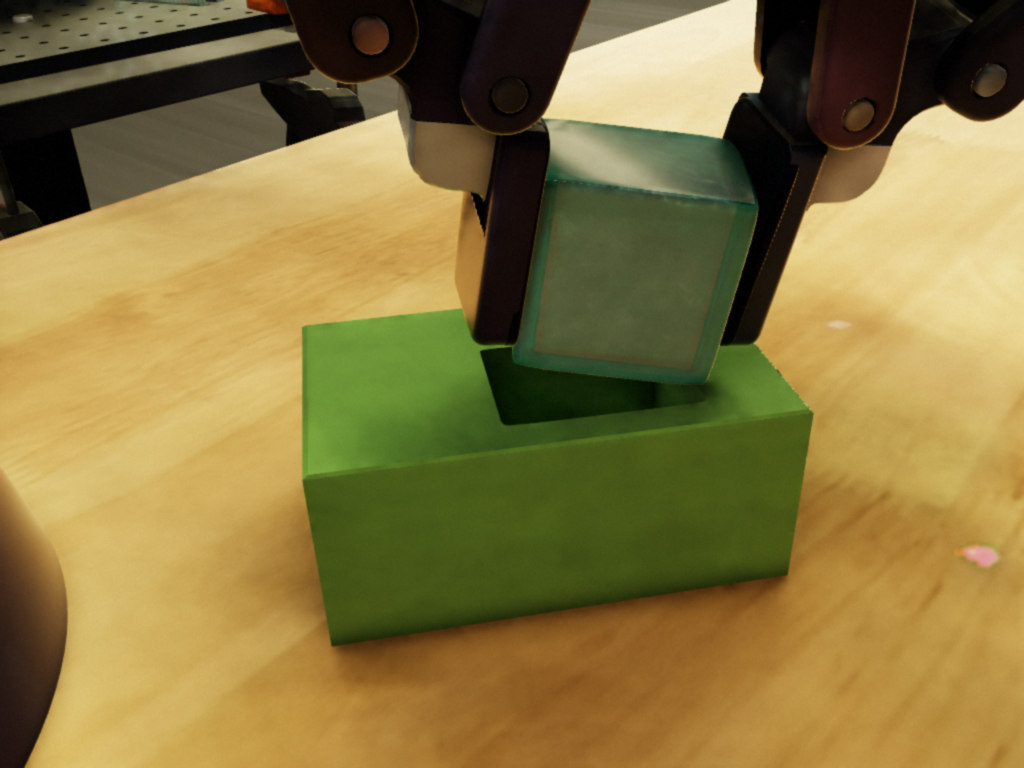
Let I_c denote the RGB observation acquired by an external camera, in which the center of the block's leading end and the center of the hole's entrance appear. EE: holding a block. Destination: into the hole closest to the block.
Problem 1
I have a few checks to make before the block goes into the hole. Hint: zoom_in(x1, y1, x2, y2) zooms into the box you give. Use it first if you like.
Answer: zoom_in(460, 40, 950, 530)
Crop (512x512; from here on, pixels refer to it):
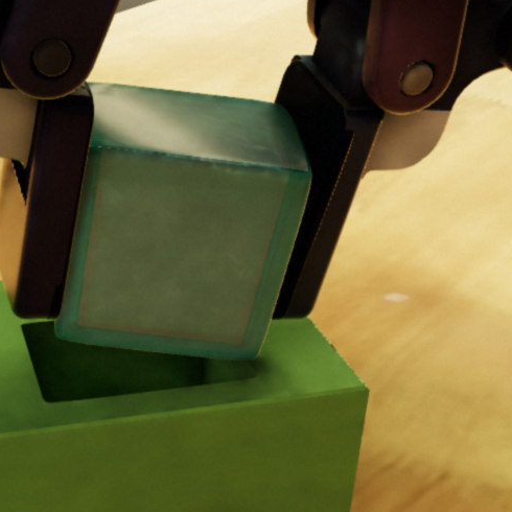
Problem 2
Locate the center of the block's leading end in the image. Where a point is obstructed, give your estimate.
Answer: x=150, y=308
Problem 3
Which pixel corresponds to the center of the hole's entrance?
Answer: x=132, y=349
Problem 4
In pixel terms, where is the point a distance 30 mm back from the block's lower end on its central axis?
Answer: x=185, y=147
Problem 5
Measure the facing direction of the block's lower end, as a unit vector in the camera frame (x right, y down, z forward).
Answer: [-0.12, 0.78, 0.62]
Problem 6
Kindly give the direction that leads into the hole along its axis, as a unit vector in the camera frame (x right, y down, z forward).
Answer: [0.03, 0.85, 0.52]
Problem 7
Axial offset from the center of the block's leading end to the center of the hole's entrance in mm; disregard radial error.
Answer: 7 mm
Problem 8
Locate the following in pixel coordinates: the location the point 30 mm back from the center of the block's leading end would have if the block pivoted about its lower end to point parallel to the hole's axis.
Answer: x=154, y=136
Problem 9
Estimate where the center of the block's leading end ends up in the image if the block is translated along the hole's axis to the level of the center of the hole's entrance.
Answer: x=149, y=343
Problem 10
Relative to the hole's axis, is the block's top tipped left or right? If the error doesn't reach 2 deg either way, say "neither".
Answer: right
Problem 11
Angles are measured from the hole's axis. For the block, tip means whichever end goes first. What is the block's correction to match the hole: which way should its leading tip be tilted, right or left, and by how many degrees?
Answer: Right, 9 degrees
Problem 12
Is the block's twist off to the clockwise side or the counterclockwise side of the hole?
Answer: clockwise
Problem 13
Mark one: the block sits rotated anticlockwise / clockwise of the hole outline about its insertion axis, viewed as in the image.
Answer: clockwise
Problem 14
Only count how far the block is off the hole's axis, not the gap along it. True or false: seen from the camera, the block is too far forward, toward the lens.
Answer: False
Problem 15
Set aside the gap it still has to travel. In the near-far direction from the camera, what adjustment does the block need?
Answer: Move it nearer the camera.
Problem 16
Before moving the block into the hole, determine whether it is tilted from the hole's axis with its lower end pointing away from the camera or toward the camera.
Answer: away
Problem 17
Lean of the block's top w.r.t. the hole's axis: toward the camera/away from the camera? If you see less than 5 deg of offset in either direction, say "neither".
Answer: toward
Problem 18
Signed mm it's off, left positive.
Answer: -3 mm
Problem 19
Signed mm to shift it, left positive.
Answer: 3 mm
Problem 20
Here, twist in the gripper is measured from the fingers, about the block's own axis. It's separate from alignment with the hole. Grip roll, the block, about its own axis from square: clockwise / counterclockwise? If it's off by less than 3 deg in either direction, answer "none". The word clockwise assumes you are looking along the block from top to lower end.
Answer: clockwise
